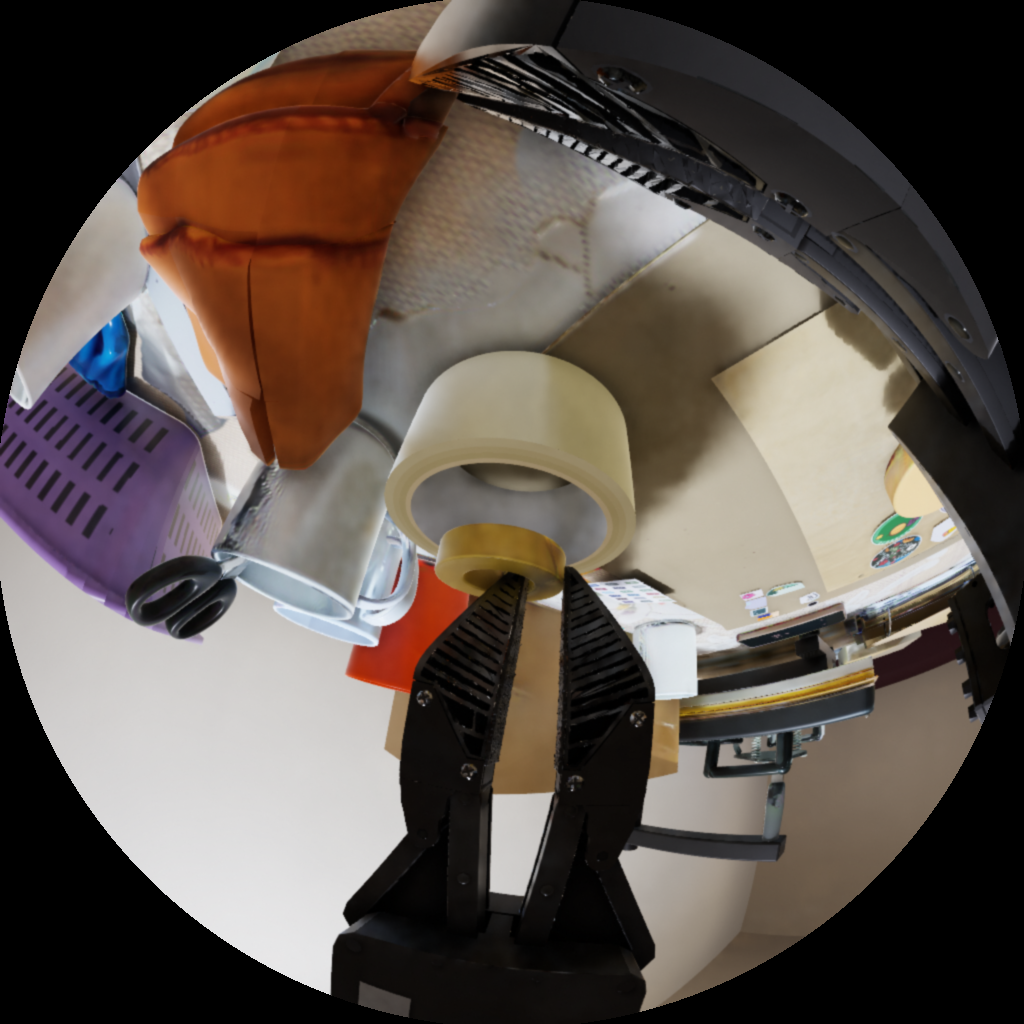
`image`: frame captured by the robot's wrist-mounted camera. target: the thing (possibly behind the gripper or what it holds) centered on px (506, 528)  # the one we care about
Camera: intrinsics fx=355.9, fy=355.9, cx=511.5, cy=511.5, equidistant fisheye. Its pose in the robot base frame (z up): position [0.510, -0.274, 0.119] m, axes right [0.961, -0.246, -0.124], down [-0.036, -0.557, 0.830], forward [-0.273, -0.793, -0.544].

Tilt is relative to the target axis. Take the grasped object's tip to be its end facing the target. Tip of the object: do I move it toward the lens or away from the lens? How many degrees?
Away from the lens, 3°
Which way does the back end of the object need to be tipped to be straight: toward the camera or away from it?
The back end needs to be tipped toward the camera.
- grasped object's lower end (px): [502, 552]
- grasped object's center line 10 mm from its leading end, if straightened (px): [498, 577]
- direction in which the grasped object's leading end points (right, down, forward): [0.12, -0.86, 0.50]
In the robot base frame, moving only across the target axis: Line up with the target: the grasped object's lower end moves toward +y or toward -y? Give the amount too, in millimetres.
+y, 1.4 mm
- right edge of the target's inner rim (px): [602, 543]
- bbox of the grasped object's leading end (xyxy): [440, 522, 565, 575]
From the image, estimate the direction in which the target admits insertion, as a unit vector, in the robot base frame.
[0.00, 0.00, -1.00]
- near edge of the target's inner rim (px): [517, 464]
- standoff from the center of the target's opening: 9.7 mm
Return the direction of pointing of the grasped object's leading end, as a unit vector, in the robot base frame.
[0.01, 0.05, -1.00]
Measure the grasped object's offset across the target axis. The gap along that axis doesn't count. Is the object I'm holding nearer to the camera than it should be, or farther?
It's farther than it should be.
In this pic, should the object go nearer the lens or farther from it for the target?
Nearer
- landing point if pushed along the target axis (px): [506, 530]
